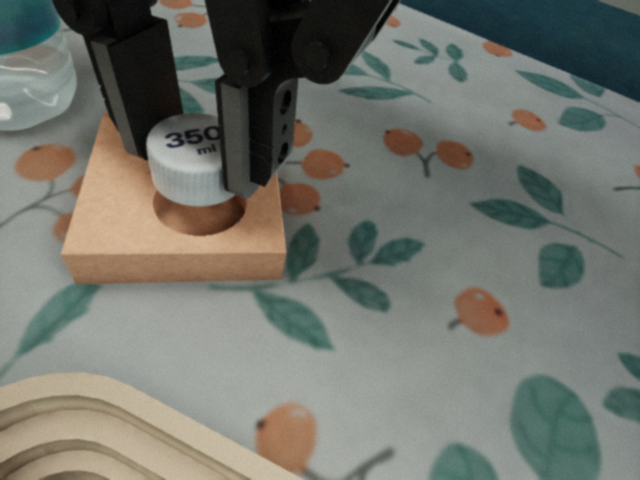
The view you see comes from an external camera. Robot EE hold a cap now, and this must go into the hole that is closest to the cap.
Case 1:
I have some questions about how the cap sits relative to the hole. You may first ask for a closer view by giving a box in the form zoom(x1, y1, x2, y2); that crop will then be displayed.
zoom(110, 110, 270, 270)
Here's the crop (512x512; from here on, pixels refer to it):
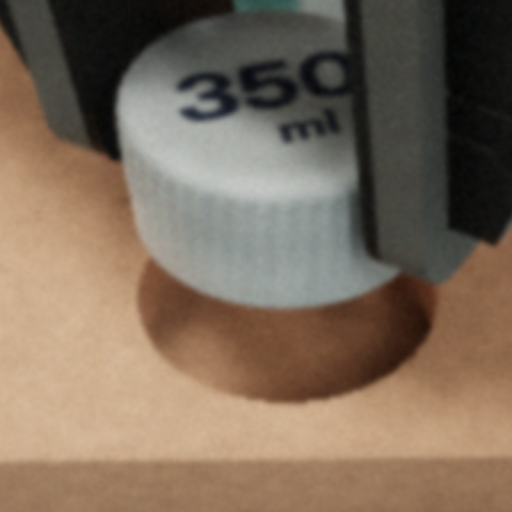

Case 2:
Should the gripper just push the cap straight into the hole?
Yes. It's lined up and straight, so guide it straight in.

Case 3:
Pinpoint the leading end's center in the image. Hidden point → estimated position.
(288, 208)

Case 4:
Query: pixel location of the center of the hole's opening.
(291, 290)

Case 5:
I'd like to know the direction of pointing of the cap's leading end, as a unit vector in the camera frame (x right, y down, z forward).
[-0.16, 0.64, 0.75]

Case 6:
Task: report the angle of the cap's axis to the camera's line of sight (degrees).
49 deg

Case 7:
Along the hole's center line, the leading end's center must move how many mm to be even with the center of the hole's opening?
13 mm

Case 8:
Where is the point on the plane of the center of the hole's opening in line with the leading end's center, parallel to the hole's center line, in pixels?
(293, 294)

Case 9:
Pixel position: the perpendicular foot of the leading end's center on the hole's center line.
(286, 204)

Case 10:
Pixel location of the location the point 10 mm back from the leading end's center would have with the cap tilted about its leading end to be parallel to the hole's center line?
(283, 132)
